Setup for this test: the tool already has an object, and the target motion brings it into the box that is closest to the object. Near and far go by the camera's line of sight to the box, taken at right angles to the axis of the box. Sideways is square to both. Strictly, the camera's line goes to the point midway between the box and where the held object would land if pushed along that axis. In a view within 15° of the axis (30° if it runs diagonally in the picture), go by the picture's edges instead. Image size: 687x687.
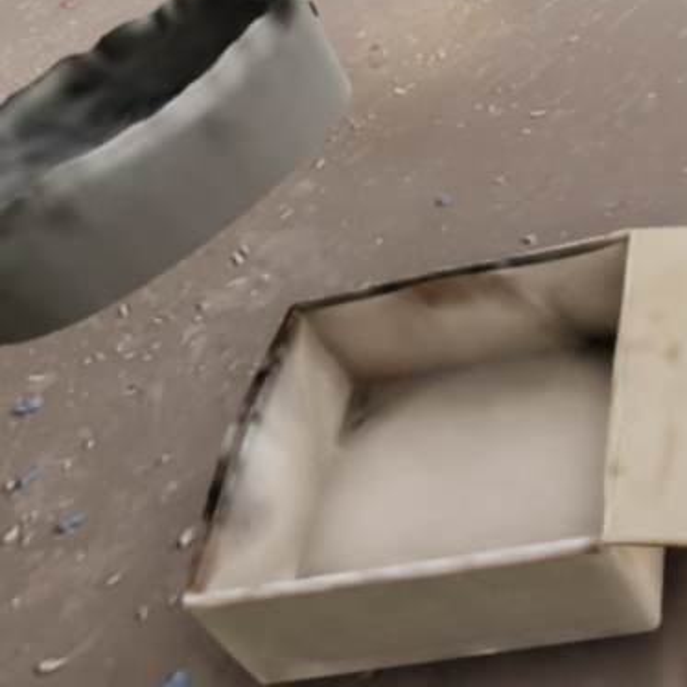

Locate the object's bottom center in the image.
(158, 200)
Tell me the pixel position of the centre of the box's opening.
(427, 404)
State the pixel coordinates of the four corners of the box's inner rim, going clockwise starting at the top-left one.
(296, 306), (632, 234), (600, 535), (187, 602)
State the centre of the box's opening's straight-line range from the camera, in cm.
17.3 cm
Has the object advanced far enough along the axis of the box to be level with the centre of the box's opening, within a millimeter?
no
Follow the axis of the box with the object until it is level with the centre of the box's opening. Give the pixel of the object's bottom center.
(330, 431)
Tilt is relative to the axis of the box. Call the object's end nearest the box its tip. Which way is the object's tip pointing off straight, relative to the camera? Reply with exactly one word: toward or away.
toward
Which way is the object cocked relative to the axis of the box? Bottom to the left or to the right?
right
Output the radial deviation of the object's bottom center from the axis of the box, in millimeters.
13.3 mm
